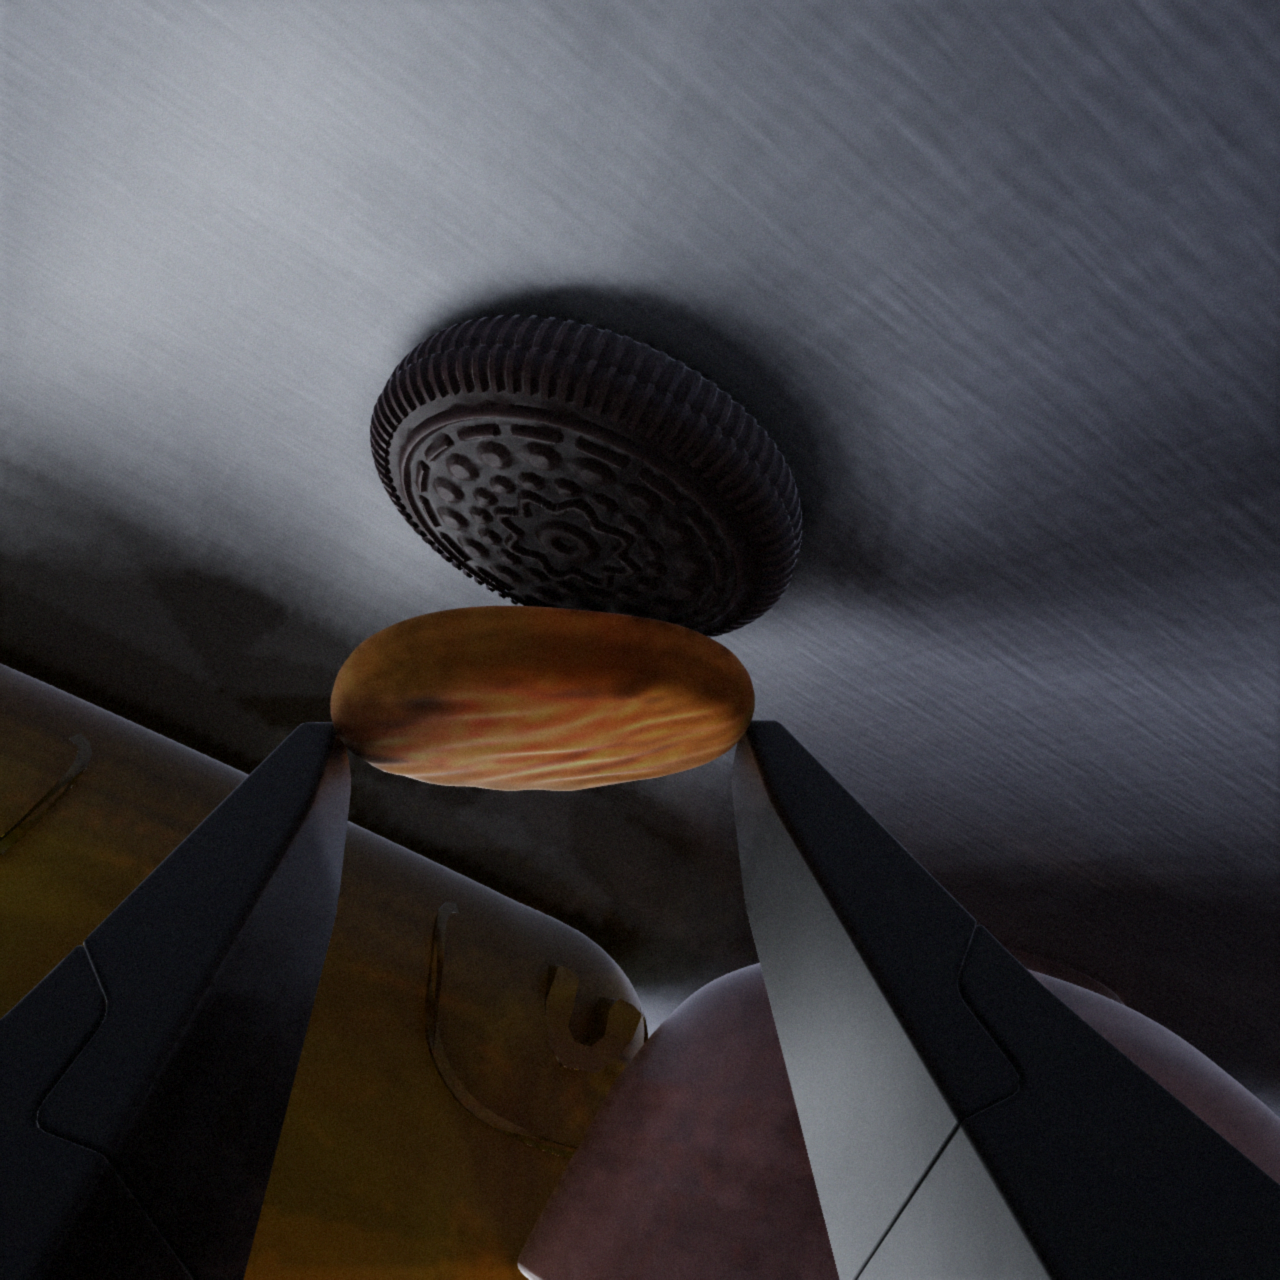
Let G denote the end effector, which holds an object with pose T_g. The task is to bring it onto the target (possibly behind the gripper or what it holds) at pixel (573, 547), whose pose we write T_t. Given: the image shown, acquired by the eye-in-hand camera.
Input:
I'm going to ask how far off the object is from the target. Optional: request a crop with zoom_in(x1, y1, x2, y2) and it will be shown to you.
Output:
zoom_in(260, 170, 980, 890)
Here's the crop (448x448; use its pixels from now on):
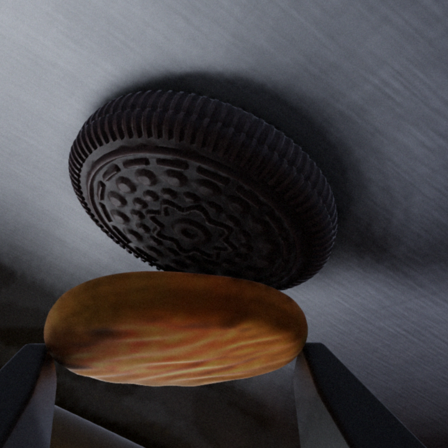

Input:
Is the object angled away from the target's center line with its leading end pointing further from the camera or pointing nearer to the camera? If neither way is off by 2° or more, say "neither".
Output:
neither

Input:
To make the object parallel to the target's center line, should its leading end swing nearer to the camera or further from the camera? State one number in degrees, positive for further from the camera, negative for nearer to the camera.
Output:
1

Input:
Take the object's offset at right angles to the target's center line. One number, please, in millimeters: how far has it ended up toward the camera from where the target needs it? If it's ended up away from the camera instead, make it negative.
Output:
-12.4 mm

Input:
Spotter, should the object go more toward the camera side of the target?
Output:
Yes

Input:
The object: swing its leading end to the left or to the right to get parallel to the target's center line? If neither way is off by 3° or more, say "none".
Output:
right

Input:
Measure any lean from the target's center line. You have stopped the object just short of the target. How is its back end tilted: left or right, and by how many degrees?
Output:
Right, 20°
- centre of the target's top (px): (195, 234)
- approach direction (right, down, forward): [0.30, -0.84, 0.45]
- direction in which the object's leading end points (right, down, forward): [-0.04, -0.93, 0.38]
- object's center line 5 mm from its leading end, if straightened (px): (165, 343)
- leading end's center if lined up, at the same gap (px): (175, 283)
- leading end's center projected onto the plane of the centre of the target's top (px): (193, 272)
